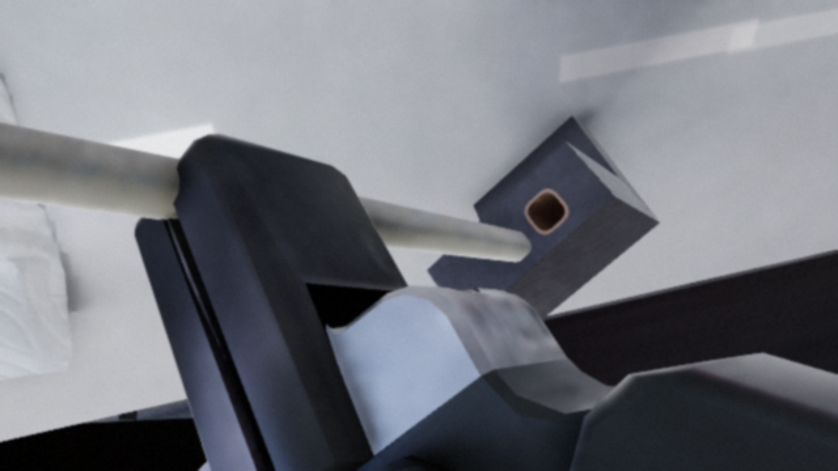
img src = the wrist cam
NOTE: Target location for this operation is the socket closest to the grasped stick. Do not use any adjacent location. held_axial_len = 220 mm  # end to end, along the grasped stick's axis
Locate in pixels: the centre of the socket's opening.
(546, 211)

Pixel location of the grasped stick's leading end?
(518, 247)

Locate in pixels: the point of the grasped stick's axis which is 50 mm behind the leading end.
(366, 221)

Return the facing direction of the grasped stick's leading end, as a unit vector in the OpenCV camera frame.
[0.57, 0.09, 0.81]

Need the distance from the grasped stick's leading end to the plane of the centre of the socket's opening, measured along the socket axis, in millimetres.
9.6 mm

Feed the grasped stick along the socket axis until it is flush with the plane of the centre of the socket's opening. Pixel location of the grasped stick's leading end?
(535, 250)

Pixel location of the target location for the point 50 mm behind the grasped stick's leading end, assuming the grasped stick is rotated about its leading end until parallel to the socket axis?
(383, 218)

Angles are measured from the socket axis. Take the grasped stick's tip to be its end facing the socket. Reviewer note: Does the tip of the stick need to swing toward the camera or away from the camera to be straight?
The tip needs to swing 3.2° away from the camera.

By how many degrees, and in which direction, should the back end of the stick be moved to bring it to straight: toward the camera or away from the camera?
3.2°, toward the camera

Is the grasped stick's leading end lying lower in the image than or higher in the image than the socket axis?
Lower

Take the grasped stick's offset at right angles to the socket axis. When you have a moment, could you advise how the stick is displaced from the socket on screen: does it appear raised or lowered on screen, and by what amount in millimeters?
Lowered, 9.0 mm

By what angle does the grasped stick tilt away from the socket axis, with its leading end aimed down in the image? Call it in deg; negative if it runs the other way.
-1.3
